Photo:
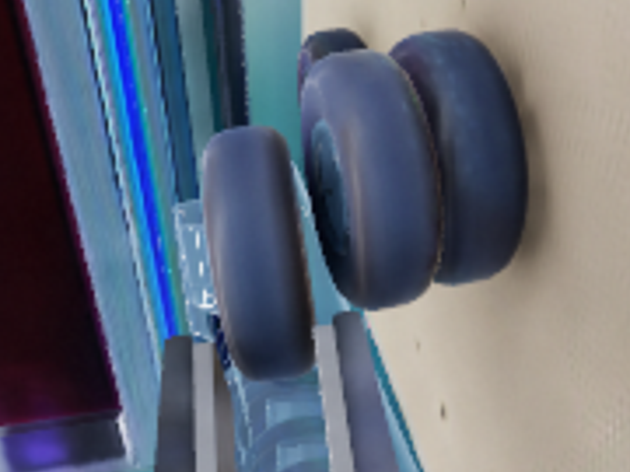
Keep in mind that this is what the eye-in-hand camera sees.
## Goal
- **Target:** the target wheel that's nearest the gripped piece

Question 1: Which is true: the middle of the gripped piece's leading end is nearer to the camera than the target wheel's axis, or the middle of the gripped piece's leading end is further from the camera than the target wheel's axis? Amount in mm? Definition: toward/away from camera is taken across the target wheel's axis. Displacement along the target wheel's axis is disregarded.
Unclear from this view: probably between 3 mm nearer and 10 mm further. I'd look again from closer, or from another side.

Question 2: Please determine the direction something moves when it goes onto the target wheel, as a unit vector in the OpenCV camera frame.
[0.97, -0.17, 0.17]

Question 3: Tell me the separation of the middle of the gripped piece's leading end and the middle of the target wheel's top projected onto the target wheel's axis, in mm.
4 mm

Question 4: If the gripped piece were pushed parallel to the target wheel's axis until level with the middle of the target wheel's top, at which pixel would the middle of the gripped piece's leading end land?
(329, 243)

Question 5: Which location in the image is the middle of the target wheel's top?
(323, 188)

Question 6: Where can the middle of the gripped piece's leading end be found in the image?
(304, 248)

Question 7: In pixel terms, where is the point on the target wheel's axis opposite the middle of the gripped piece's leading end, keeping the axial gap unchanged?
(298, 192)

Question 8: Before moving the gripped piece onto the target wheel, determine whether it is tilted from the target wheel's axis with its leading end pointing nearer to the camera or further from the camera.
Nearer

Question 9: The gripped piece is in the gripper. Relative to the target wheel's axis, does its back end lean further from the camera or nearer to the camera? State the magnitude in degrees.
Further, 10 degrees

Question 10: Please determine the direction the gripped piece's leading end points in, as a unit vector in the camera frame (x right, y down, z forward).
[0.99, -0.15, -0.01]

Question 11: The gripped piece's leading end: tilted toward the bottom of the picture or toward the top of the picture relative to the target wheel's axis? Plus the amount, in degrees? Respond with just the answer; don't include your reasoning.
Down, 1 degree
